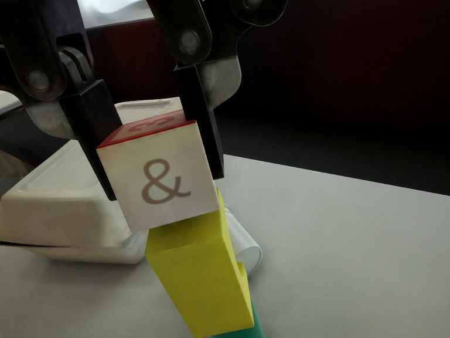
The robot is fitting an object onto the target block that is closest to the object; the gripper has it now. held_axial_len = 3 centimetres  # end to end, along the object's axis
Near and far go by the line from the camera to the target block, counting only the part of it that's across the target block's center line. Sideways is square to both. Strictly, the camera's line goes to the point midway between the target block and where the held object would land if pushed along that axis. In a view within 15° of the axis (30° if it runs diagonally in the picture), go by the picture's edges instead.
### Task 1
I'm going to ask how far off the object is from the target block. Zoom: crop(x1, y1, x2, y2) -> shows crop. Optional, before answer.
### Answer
crop(60, 80, 280, 300)
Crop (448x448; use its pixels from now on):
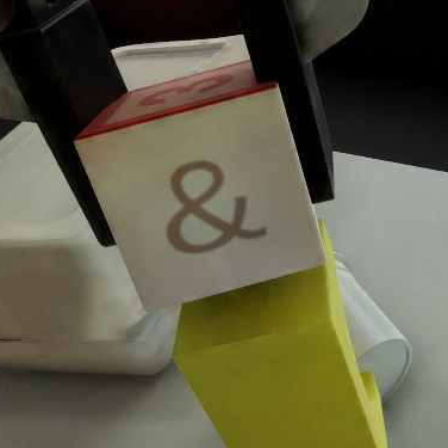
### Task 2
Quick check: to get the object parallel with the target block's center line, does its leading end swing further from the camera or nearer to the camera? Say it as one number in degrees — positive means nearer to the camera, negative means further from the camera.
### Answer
-12
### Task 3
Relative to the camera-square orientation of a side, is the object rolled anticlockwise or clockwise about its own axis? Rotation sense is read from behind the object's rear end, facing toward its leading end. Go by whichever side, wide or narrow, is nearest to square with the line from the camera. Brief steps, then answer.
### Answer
Across its leading end, its midline runs from (159, 270) to (319, 226)
Square to the camera, that would run from (158, 276) to (316, 221)
So it's rolled about 10° clockwise
Answer: clockwise
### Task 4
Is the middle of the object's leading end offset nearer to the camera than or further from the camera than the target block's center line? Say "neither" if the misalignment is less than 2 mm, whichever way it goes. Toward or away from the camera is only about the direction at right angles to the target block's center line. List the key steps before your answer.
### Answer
Leading end at (239, 248), target block at (253, 280)
Gap along the axis ≈ 8.0 mm
Pushed straight on, it lands at (252, 279)
Its miss has a component of 1.2 px further from the camera
Scale that way ≈ 3.39 px/mm
Offset = 1.2 / 3.39 = 0.4 mm
Answer: neither
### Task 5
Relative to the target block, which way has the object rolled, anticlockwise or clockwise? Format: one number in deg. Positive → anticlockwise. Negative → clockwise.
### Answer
6
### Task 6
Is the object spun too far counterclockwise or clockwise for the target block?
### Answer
Counterclockwise
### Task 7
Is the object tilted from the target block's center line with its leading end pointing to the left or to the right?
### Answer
left
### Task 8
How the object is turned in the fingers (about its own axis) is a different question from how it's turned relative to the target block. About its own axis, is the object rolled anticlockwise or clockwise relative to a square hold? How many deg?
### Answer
anticlockwise, 8°
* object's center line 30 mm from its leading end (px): (186, 90)
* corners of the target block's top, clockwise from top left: (190, 248), (323, 216), (332, 320), (169, 357)
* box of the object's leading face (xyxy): [144, 195, 327, 315]
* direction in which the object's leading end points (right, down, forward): [0.23, 0.90, 0.37]
